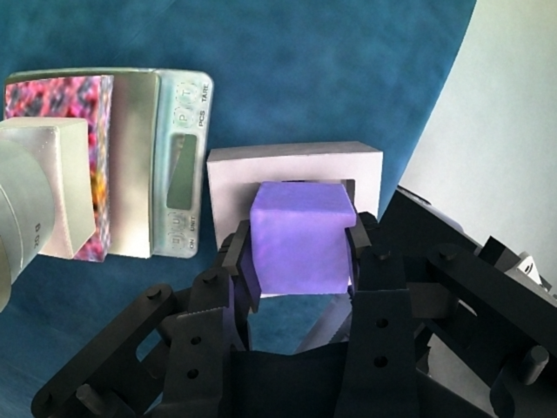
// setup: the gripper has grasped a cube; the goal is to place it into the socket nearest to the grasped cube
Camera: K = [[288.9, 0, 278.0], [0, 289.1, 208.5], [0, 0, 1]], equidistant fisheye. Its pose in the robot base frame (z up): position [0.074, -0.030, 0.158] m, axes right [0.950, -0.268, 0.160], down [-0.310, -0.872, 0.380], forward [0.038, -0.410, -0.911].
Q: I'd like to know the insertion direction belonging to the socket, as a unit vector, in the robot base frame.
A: [0.00, 0.00, -1.00]
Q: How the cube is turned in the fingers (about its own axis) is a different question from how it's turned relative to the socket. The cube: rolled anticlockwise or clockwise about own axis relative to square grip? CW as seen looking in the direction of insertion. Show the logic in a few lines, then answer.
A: Across its leading end, its midline runs from [262, 216] to [342, 216]
Square in the fingers, that would run from [263, 223] to [342, 210]
So it's rolled about 10° clockwise
=> clockwise
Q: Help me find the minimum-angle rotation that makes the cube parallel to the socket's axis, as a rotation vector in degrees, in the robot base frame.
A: [3, 13, 0]
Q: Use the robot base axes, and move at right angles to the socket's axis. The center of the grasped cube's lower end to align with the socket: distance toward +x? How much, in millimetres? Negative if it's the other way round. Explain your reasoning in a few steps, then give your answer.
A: Move to the right ≈ 9.6 mm, along [0.96, -0.27, 0.00]
Move toward the bottom of the picture ≈ 1.9 mm, along [-0.27, -0.96, 0.00]
x: 9.6 × 0.96 + 1.9 × -0.27 = 8.7 mm
=> 8.7
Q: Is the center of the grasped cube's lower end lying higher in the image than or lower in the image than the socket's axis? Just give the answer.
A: higher
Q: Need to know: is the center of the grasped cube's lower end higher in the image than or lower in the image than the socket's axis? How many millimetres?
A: higher, 1.9 mm
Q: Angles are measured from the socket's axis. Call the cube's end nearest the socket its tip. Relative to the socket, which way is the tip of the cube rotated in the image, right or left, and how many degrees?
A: Right, 13 degrees
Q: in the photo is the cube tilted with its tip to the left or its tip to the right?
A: right
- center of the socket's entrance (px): [318, 214]
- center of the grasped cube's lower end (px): [302, 216]
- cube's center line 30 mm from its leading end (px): [302, 250]
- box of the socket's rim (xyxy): [278, 176, 356, 251]
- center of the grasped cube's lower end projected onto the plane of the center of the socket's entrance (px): [299, 212]
